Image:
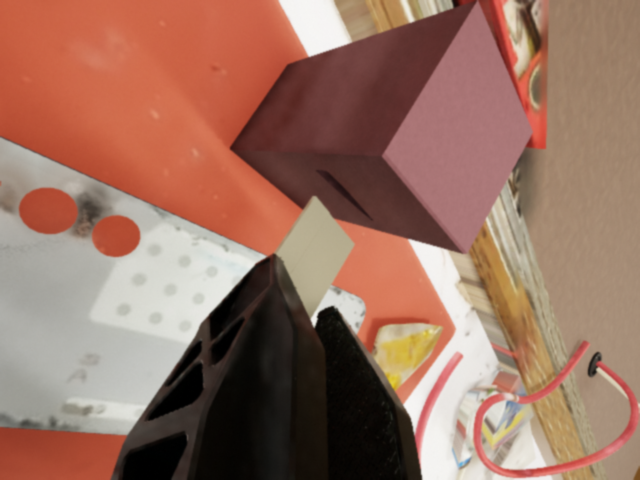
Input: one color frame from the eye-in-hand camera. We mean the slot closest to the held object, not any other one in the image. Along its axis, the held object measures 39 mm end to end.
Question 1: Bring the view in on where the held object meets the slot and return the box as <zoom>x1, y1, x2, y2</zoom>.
<zoom>250, 130, 450, 330</zoom>
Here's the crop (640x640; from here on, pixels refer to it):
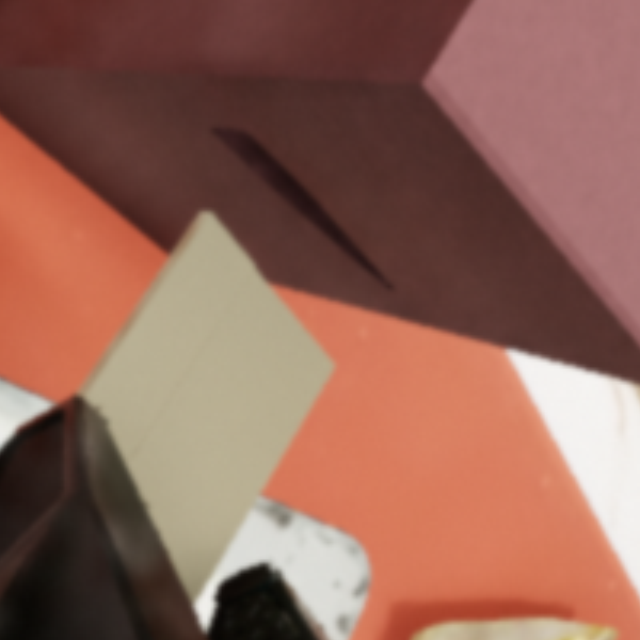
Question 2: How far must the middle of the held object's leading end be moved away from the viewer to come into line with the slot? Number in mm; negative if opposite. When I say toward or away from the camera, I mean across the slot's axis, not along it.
1.7
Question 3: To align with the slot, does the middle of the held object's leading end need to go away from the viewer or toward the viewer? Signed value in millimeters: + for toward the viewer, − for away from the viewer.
-1.7
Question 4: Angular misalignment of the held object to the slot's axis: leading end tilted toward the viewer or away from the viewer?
away
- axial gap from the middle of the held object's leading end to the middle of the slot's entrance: 7.8 mm
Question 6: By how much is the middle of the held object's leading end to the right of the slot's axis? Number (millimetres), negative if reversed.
0.5
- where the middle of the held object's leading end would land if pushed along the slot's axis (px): (323, 212)
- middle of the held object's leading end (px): (274, 291)
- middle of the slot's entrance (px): (314, 214)
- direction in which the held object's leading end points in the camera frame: [0.50, -0.79, 0.36]
